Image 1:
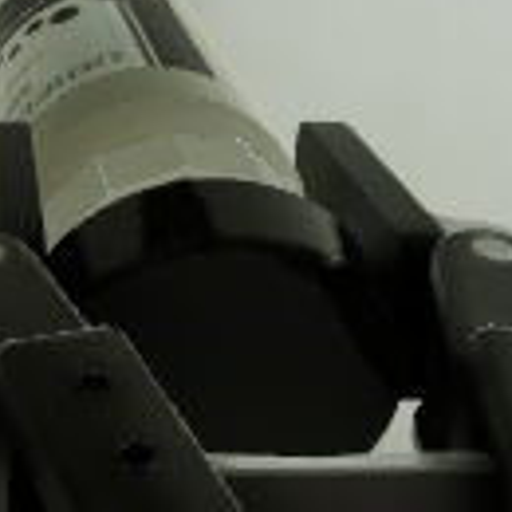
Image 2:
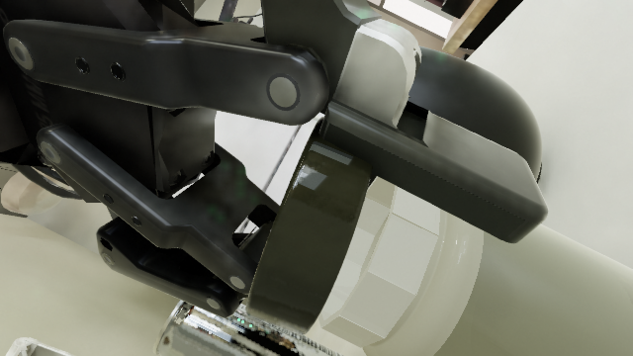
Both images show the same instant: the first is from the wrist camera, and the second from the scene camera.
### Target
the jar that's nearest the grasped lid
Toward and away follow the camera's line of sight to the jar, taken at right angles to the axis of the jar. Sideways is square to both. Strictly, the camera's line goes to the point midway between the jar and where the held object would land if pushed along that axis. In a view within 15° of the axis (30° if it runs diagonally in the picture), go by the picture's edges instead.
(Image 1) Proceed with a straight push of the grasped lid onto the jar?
No. Tilt the grasped lid's rear end 5° to the right and 2° toward the viewer, pivoting on its leading end. Then slide it straight on.
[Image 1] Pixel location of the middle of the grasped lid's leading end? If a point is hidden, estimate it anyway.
x=197, y=322
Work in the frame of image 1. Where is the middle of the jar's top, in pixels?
x=183, y=296
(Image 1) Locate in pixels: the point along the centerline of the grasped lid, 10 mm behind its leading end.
x=213, y=383
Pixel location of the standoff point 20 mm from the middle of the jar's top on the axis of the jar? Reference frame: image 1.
x=229, y=408
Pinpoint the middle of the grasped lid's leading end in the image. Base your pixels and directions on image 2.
x=335, y=228
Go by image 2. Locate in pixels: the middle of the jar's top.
x=355, y=239
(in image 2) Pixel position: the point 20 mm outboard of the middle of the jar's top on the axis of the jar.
x=275, y=199
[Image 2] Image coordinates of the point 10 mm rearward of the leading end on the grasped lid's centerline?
x=293, y=212
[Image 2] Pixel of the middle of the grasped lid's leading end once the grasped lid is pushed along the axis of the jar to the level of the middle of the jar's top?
x=355, y=238
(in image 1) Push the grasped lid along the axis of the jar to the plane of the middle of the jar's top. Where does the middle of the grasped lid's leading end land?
x=186, y=297
